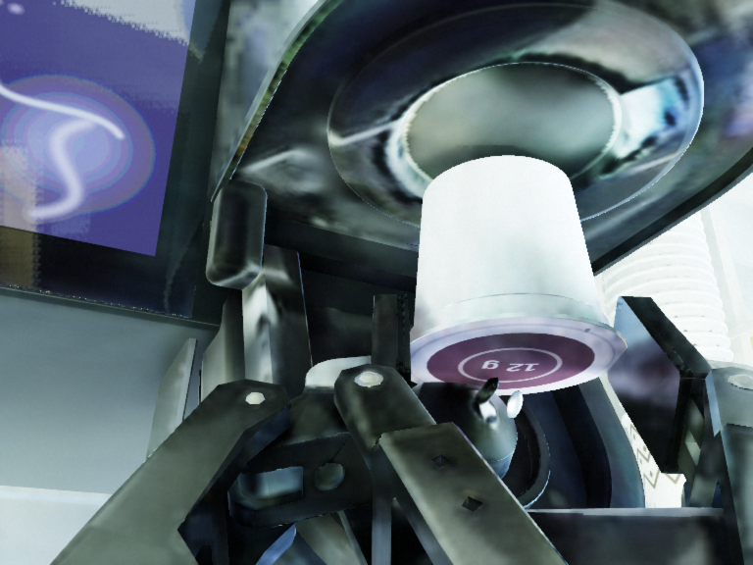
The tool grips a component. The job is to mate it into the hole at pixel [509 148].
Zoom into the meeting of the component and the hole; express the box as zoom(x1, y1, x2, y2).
zoom(303, 0, 753, 450)
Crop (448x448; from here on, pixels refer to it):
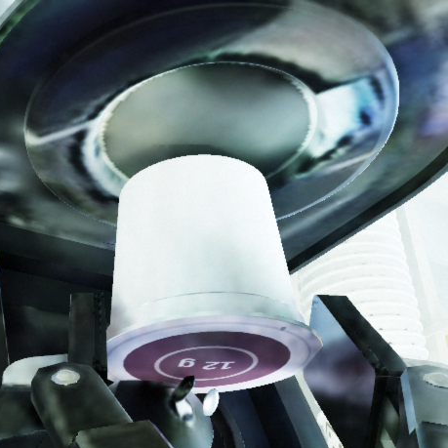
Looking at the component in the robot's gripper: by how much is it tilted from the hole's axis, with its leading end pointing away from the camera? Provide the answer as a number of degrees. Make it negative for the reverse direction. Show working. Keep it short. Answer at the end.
If it were straight, the component would be seen about 57° from end-on
It's seen about 58° from end-on
Its rear end leans 58 - 57 = 1° farther from the camera, so its leading end points closer to the camera
=> -1
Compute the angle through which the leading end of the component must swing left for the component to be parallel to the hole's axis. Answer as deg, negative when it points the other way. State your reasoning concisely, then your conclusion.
Leading end at (192, 195)
30 mm back along its center line: (201, 304)
If it were straight, that would be at (201, 303)
The difference has a component of 0.4 px left
At about 4.34 px/mm, that's 0.4 / 4.34 = 0.1 mm
Its rear end leans asin(0.1 / 30) = 0° that way
=> 0
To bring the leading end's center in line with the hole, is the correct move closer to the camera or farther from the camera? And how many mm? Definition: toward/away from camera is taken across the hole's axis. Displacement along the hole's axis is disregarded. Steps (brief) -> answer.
Leading end at (192, 195), hole at (205, 147)
Gap along the axis ≈ 2.7 mm
Pushed straight in, it lands at (191, 186)
Its miss has a component of 36.9 px farther from the camera
Scale that way ≈ 2.39 px/mm
Offset = 36.9 / 2.39 = 15.4 mm
=> 15.4 mm closer
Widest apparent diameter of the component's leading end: 149 px
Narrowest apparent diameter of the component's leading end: 79 px
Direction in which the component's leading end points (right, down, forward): [0.00, -0.90, 0.44]
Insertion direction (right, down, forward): [0.00, -0.89, 0.45]
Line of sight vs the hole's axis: 53°
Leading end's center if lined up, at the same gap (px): (206, 156)
